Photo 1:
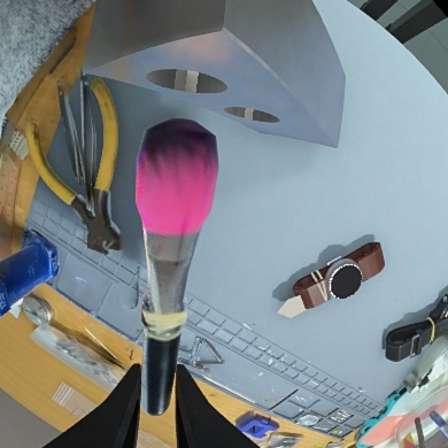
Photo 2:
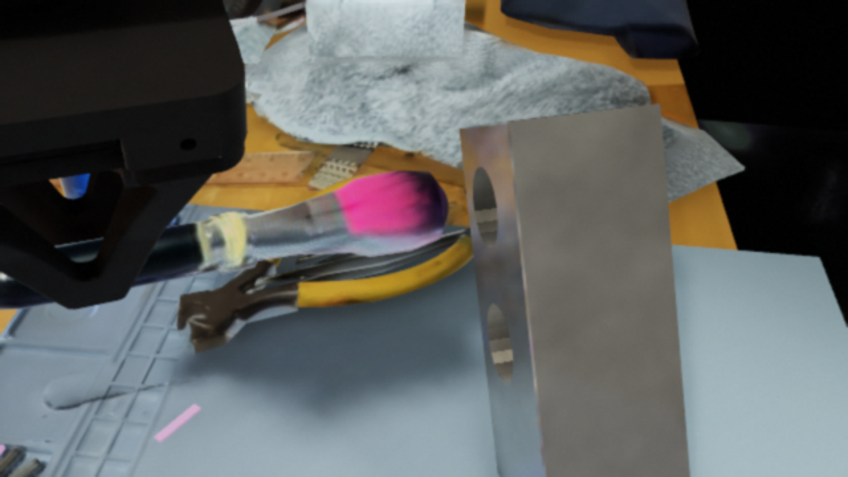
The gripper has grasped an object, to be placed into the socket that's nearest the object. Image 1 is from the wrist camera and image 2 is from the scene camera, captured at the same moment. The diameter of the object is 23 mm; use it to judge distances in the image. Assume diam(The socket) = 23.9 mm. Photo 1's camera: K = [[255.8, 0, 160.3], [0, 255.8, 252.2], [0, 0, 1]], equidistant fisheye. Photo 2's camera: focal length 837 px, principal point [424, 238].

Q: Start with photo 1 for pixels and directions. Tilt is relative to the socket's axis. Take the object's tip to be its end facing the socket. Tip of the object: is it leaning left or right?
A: Left.
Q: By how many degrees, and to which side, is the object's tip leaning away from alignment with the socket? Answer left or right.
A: 4 degrees, left
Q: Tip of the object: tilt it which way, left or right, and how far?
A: 4° to the right
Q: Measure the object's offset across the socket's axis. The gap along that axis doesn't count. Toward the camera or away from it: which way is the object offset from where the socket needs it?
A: Toward
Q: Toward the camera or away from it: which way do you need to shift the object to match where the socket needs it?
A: Away
